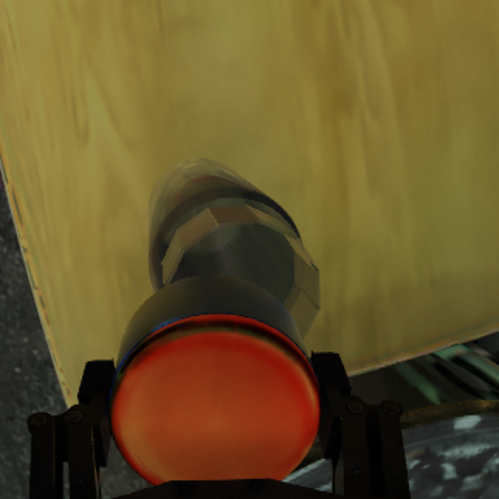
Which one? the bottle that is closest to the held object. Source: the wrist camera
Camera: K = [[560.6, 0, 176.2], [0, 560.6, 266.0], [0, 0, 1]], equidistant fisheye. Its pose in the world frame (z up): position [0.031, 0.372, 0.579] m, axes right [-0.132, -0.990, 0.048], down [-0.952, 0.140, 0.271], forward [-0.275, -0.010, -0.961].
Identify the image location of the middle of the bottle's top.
[244, 298]
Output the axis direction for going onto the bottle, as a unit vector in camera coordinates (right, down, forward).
[-0.05, -0.27, 0.96]
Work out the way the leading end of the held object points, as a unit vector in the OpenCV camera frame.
[0.03, -0.25, 0.97]
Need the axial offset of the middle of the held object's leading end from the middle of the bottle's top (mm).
9.1 mm
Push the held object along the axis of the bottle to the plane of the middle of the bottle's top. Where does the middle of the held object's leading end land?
[208, 350]
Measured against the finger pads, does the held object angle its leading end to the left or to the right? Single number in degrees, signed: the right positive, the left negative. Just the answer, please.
0
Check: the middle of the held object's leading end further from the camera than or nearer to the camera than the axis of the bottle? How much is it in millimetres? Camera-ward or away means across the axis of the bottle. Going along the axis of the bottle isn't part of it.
further, 14.4 mm
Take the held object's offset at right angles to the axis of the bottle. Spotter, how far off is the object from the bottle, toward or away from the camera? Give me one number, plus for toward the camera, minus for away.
-14.4 mm
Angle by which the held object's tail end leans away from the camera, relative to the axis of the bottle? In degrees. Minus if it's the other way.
-2
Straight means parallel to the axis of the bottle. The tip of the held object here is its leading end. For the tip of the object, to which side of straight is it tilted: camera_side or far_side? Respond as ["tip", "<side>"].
["tip", "far_side"]
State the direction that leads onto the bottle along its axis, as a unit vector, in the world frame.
[0.00, 0.00, -1.00]
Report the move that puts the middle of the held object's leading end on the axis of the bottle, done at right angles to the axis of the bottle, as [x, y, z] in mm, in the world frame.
[17.9, -14.6, 0.0]
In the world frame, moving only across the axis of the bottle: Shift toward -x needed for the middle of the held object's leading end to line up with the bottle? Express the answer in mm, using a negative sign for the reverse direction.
-17.9
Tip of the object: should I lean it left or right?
Left.
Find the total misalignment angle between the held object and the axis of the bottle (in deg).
4 deg
